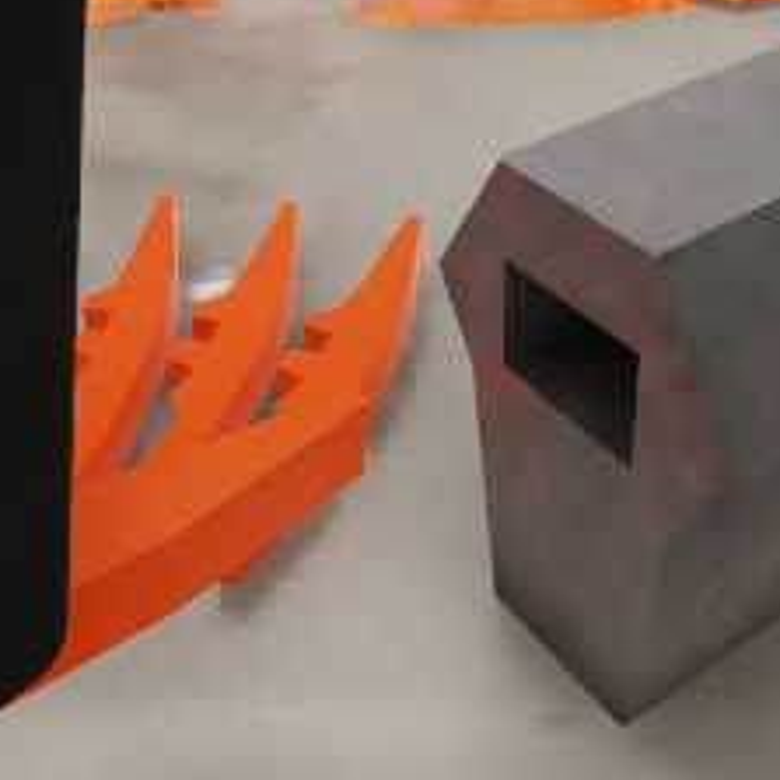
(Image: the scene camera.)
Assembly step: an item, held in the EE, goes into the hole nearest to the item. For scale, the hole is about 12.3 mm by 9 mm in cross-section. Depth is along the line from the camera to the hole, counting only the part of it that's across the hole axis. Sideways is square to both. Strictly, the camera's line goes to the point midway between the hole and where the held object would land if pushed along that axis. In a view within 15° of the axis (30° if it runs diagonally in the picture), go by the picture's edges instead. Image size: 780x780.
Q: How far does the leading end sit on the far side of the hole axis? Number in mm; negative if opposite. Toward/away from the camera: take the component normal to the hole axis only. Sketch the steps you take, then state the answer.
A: Leading end at (360, 431), hole at (565, 360)
Gap along the axis ≈ 15.7 mm
Pushed straight in, it lands at (563, 332)
Its miss has a component of 10.8 px nearer to the camera
Scale that way ≈ 8.43 px/mm
Offset = 10.8 / 8.43 = 1.3 mm
Final answer: -1.3
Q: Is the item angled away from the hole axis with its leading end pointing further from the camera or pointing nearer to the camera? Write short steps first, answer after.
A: If it were straight, the item would be seen about 67° from end-on
It's seen about 64° from end-on
Its back end leans 67 - 64 = 3° nearer to the camera, so its leading end points further from the camera
Final answer: further
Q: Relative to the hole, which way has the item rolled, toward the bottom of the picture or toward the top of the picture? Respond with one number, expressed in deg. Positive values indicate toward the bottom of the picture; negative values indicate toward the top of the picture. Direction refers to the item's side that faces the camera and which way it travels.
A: +3
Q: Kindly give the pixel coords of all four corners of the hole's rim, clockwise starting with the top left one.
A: (504, 258), (639, 354), (631, 470), (503, 365)
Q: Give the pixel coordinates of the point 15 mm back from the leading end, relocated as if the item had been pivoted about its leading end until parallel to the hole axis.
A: (125, 545)
